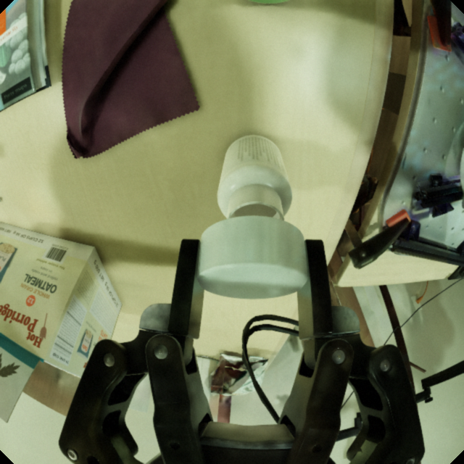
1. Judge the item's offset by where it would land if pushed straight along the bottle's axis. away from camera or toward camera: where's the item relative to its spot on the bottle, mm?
toward camera, 16.2 mm

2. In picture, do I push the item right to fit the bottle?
Yes

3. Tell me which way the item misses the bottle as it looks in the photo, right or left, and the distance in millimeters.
Left, 1.7 millimeters

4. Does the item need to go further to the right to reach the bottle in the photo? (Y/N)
Y

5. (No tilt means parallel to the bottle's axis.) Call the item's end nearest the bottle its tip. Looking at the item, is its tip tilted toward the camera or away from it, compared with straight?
toward
